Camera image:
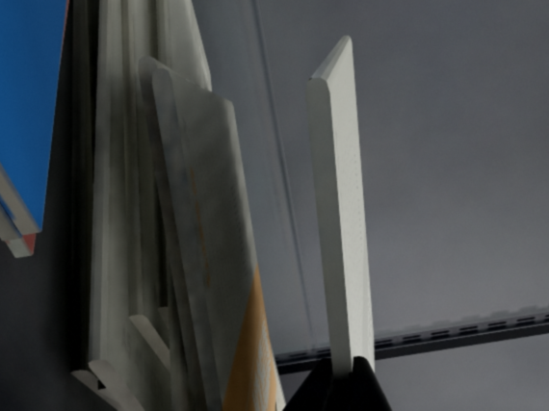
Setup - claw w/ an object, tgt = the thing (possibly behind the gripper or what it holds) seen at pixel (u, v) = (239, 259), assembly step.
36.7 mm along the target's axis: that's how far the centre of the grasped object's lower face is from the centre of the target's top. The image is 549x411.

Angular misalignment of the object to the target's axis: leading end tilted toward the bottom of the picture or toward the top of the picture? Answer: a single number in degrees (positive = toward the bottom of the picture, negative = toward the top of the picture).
-5.3
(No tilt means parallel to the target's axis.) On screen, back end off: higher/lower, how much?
Lower, 5.3°
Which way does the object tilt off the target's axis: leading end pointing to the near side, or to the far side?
Far side
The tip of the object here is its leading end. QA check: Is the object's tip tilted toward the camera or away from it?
The tip is tilted 5.7° away from the camera.
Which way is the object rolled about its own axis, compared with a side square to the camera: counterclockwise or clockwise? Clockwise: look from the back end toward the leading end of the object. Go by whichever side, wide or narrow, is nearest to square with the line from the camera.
Counterclockwise
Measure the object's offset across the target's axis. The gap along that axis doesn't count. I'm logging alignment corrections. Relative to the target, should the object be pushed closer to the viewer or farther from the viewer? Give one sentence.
It should be pushed farther from the viewer.
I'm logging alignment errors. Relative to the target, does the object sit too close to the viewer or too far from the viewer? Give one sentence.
It sits too close to the viewer.
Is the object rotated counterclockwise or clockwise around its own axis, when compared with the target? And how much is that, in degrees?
Counterclockwise, 8.1°
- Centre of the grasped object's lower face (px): (349, 264)
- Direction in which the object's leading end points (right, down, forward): [-0.99, 0.09, 0.14]
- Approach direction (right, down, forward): [-0.99, 0.16, 0.02]
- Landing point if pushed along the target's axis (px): (236, 282)
